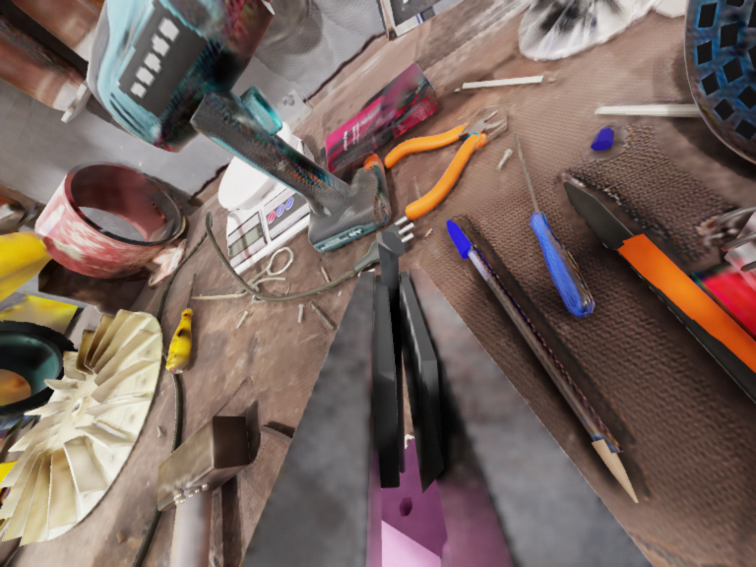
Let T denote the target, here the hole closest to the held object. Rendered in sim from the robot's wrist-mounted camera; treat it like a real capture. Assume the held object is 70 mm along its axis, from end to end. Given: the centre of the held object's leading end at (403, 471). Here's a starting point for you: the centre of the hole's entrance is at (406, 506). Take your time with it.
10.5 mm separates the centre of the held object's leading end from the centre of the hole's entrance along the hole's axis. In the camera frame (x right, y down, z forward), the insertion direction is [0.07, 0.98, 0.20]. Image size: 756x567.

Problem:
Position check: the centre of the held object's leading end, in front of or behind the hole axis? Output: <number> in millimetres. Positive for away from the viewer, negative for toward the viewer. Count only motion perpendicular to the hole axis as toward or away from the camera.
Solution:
+1.6
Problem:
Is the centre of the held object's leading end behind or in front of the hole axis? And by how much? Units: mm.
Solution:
Behind, 1.6 mm
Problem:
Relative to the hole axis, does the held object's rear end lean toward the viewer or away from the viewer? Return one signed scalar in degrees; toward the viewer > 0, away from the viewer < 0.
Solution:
+1.8
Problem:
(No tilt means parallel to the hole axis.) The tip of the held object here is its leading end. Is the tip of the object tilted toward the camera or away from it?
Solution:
away
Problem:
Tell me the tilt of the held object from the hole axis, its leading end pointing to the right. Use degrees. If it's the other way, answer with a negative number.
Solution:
+0.8
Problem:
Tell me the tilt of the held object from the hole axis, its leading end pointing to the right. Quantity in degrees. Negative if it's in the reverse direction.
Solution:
+0.8
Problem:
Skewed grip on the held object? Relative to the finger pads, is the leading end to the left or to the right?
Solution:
Right
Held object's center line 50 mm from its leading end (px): (391, 311)
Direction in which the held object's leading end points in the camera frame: [0.08, 0.97, 0.23]
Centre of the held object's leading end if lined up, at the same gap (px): (404, 476)
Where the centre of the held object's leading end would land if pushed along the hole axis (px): (405, 500)
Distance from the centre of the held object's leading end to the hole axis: 1.6 mm
